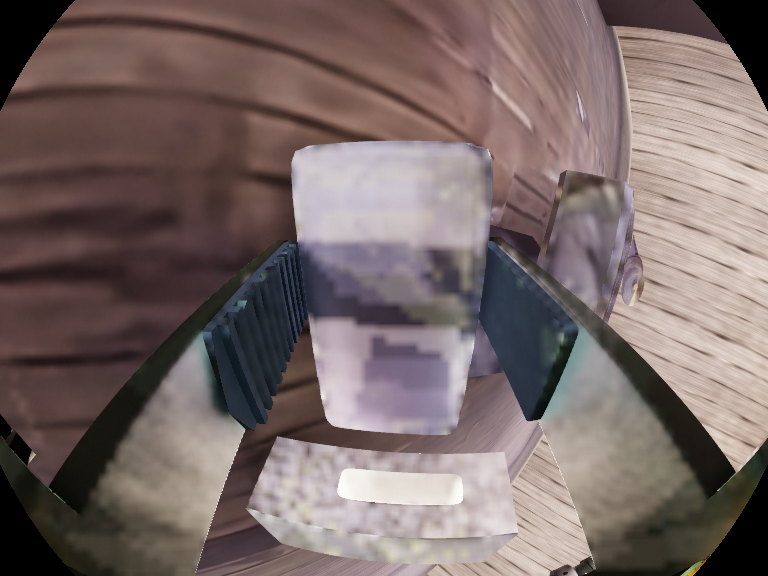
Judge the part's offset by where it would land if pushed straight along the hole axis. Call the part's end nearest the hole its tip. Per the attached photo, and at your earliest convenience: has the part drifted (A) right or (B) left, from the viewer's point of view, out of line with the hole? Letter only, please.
B
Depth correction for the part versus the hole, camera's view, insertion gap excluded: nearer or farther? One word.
nearer
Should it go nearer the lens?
Yes
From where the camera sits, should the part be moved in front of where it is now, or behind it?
in front
